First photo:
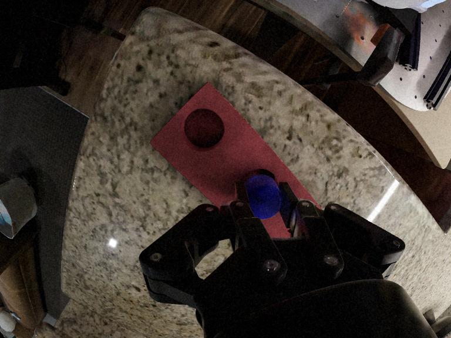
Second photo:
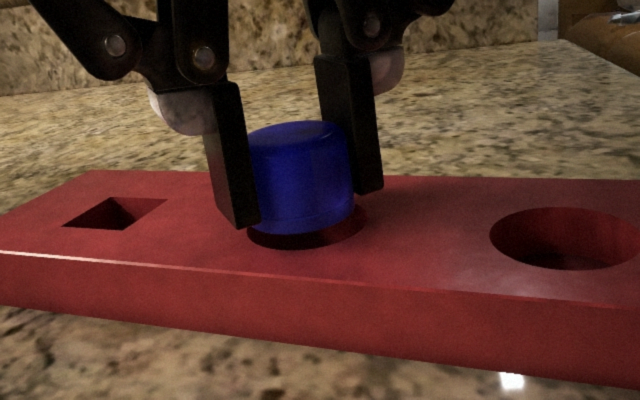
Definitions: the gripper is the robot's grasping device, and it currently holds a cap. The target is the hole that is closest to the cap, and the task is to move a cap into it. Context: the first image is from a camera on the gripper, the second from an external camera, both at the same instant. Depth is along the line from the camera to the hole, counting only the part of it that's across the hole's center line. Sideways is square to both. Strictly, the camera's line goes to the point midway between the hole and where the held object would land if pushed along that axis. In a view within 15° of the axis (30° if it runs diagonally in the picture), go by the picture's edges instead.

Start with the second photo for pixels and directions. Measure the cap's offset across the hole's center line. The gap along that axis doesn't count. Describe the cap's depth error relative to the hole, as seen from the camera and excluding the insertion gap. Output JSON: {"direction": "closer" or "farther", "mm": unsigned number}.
{"direction": "farther", "mm": 1.4}
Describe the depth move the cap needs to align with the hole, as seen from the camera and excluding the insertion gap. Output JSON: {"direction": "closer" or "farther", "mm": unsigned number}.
{"direction": "closer", "mm": 1.4}
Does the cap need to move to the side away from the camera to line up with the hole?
No
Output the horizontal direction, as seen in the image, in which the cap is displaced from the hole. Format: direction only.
left
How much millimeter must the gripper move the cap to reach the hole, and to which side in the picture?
1.2 mm to the right
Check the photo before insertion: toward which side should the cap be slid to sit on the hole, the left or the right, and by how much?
The right, 1.2 mm
